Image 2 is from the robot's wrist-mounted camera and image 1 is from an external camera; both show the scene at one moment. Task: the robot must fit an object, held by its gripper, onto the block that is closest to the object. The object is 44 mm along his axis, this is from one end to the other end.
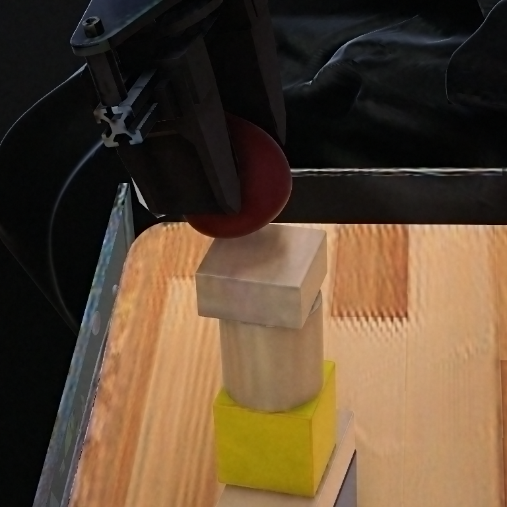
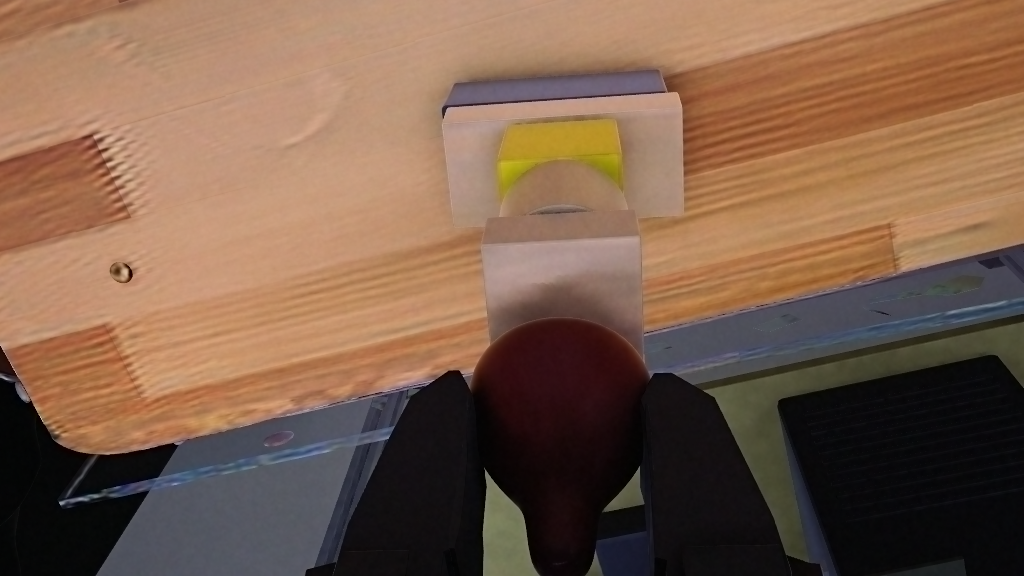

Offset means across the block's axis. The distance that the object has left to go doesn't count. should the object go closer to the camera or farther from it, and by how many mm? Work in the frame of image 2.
closer to the camera, 3.4 mm
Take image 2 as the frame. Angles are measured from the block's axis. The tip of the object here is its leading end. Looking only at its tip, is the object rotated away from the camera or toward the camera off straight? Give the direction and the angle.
Toward the camera, 23°
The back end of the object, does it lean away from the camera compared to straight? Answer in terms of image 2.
Yes
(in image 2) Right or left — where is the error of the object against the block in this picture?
Left
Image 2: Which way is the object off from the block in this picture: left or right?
left
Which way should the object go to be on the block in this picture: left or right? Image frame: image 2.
right
